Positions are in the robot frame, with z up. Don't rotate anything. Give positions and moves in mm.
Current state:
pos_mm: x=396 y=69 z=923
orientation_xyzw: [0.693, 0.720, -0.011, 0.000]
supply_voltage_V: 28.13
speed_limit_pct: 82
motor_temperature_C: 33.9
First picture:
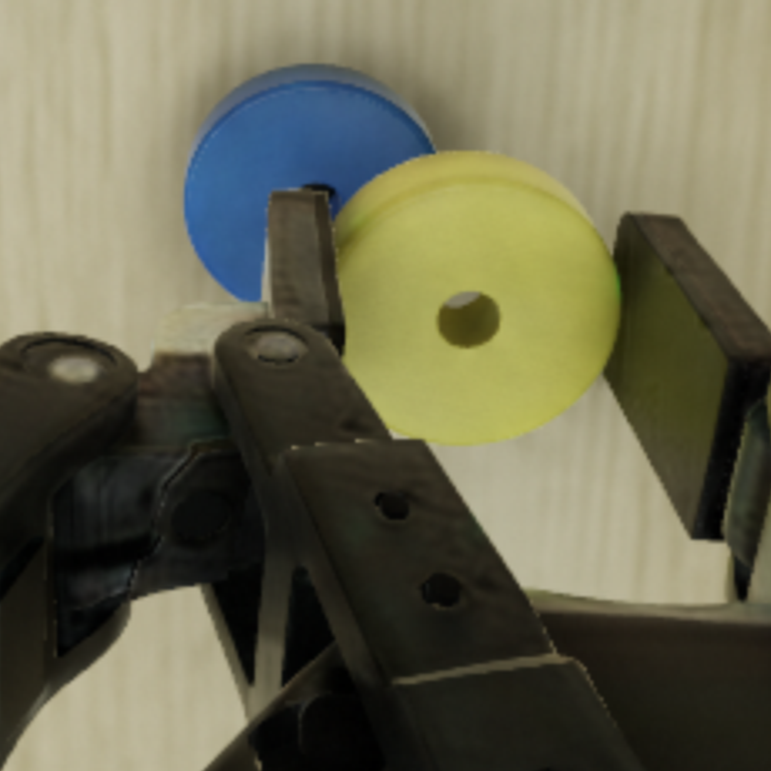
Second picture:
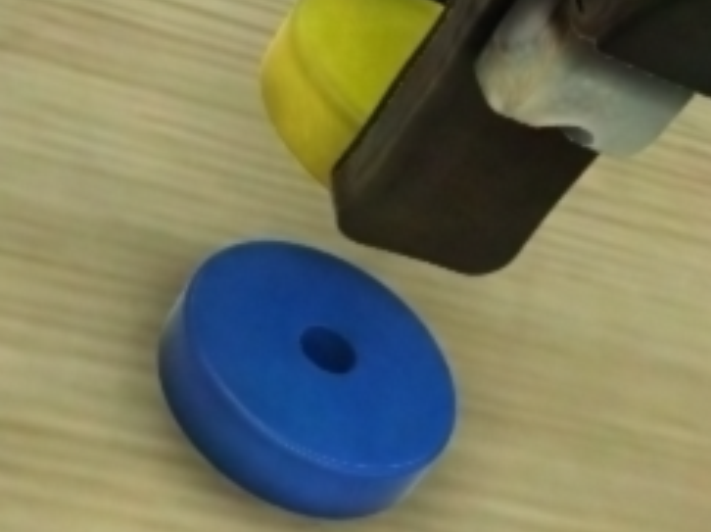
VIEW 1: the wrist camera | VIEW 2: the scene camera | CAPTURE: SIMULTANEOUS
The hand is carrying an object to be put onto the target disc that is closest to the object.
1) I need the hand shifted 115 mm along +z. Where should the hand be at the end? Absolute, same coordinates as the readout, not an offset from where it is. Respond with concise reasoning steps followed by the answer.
Now at x=396 y=69 z=923
Move by x=0 y=0 z=115
x: 396 + 0 = 396
y: 69 + 0 = 69
z: 923 + 115 = 1038
Final answer: x=396 y=69 z=1038
